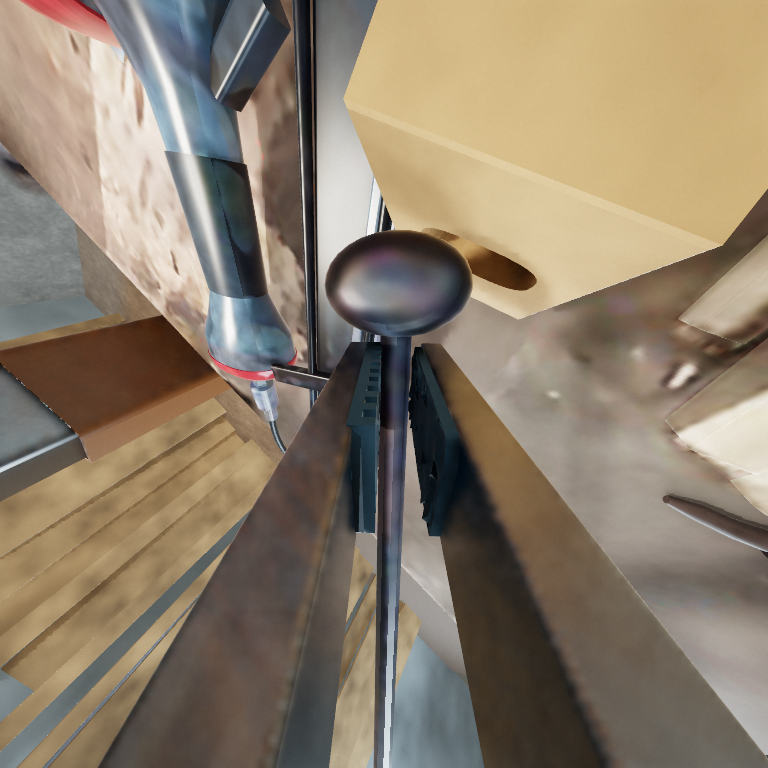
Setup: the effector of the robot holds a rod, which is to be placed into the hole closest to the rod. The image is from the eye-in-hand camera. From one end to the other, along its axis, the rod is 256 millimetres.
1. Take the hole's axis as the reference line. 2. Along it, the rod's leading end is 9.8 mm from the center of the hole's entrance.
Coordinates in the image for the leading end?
[398, 236]
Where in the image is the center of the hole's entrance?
[474, 261]
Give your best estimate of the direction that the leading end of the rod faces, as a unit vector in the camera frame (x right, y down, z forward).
[0.02, -0.97, -0.24]
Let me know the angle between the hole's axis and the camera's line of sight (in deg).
72
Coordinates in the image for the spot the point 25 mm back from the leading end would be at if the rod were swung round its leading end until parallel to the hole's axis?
[358, 324]
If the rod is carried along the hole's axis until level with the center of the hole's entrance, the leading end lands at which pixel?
[416, 197]
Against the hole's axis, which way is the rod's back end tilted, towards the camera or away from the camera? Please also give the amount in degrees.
0°
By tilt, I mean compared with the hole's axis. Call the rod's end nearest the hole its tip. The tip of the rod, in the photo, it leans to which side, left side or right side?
left
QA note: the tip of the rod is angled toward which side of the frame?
Left
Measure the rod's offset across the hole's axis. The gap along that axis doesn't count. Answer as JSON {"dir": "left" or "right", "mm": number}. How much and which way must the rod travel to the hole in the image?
{"dir": "right", "mm": 23.5}
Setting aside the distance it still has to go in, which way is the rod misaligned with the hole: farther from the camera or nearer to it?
Nearer
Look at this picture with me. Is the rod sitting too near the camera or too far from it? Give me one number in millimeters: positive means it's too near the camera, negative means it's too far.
+19.2 mm
